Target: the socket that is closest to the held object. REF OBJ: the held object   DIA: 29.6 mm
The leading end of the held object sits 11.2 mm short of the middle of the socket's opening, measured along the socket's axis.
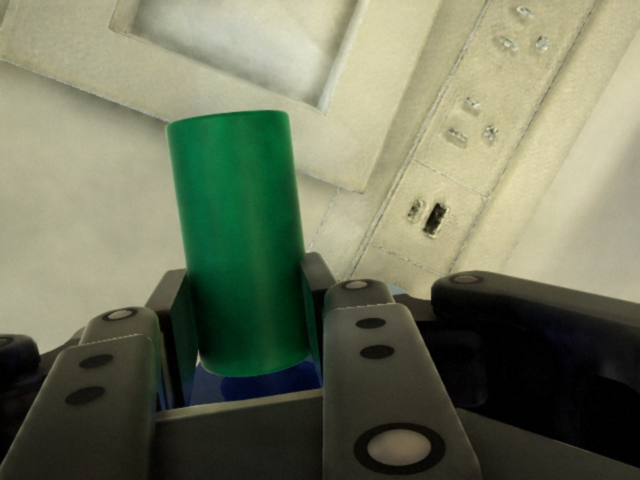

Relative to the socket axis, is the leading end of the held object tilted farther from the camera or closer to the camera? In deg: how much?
6 degrees closer
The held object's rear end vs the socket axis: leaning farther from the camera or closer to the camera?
Farther
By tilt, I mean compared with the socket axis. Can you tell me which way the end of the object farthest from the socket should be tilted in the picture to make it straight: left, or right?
Right
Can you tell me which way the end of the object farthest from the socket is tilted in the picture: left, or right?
Left
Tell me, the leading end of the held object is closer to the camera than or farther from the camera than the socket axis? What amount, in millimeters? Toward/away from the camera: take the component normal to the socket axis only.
5.6 mm closer
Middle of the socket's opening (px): [278, 383]
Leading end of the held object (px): [259, 355]
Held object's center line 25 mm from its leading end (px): [246, 259]
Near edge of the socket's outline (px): [279, 415]
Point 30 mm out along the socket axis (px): [278, 278]
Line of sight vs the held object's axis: 71 degrees
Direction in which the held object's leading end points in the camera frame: [0.12, 0.98, 0.14]
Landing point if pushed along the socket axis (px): [259, 394]
